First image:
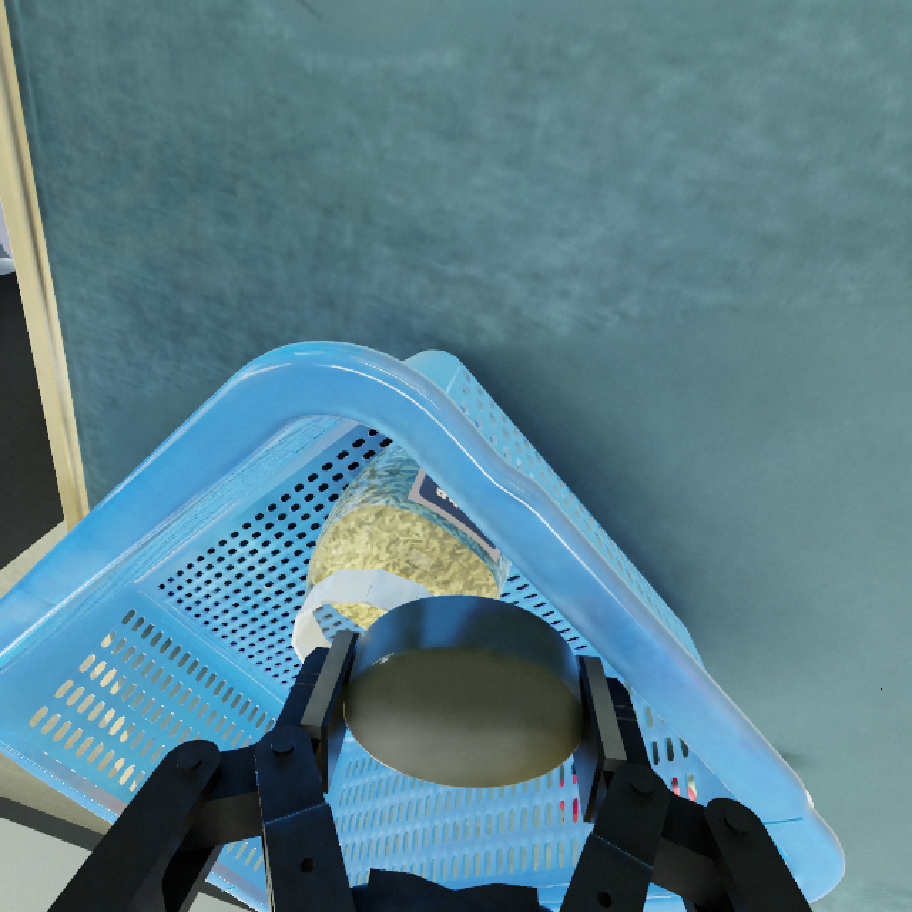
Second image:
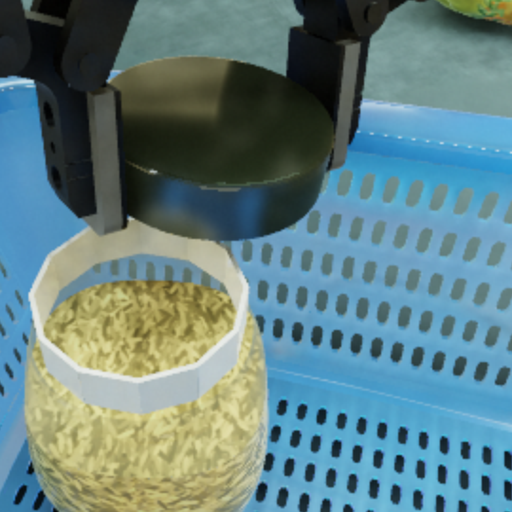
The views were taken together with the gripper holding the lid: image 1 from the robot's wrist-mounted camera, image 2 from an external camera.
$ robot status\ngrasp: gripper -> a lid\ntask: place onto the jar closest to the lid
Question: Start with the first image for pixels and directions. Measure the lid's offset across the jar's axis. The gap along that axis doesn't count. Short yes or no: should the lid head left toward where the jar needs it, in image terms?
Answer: Yes
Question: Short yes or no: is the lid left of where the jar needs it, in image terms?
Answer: No
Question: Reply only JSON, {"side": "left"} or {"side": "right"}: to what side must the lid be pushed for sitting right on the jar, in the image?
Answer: {"side": "left"}
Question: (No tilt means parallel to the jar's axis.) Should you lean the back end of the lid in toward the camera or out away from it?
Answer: away
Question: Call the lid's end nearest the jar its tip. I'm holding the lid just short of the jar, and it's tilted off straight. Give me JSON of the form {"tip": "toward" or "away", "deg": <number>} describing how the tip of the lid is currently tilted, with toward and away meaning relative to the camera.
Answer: {"tip": "away", "deg": 2}
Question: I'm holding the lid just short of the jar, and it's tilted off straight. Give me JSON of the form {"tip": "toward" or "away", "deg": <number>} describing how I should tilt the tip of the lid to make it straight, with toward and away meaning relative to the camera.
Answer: {"tip": "toward", "deg": 2}
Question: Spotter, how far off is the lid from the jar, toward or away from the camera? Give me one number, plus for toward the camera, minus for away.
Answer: +27.2 mm
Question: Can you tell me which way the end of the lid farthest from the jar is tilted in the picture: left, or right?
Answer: Right
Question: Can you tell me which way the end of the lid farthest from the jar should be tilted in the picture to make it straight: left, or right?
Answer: Left
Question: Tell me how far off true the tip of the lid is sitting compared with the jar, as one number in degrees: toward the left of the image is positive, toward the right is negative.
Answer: 7°
